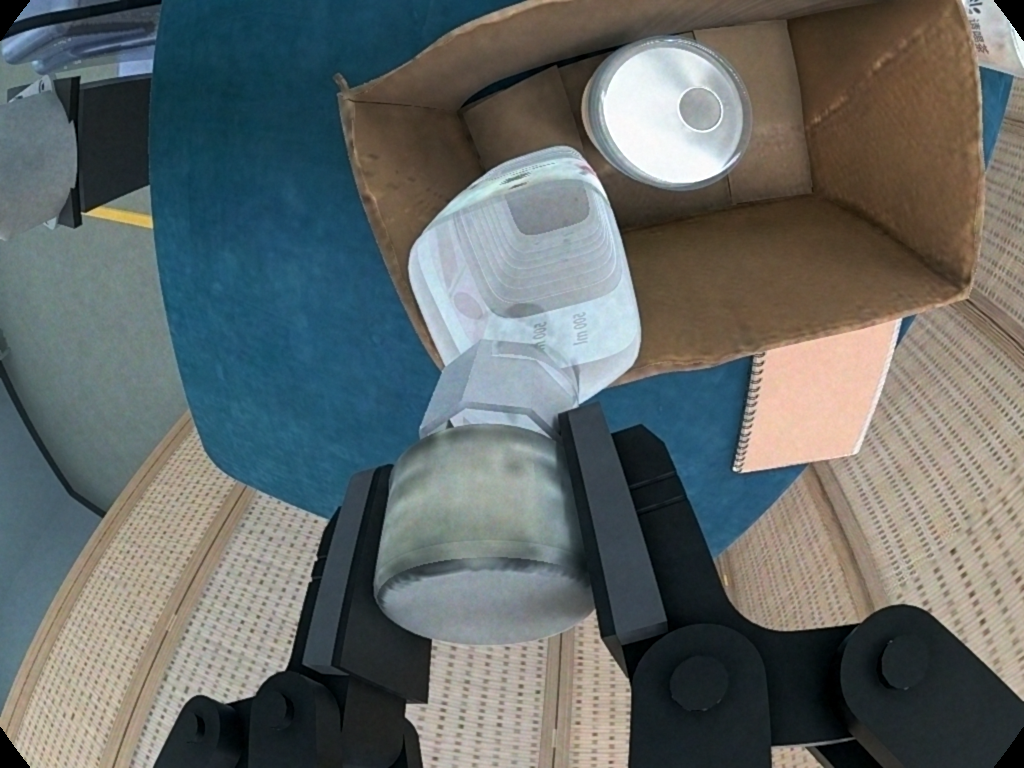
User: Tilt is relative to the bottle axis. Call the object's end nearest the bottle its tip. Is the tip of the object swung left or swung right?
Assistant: It's swung left.
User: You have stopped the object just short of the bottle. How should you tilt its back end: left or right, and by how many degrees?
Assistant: Left, 8°
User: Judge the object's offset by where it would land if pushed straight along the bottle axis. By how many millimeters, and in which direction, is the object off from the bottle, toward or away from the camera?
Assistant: 4.4 mm away from the camera
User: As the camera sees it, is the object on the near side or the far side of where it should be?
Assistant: the far side
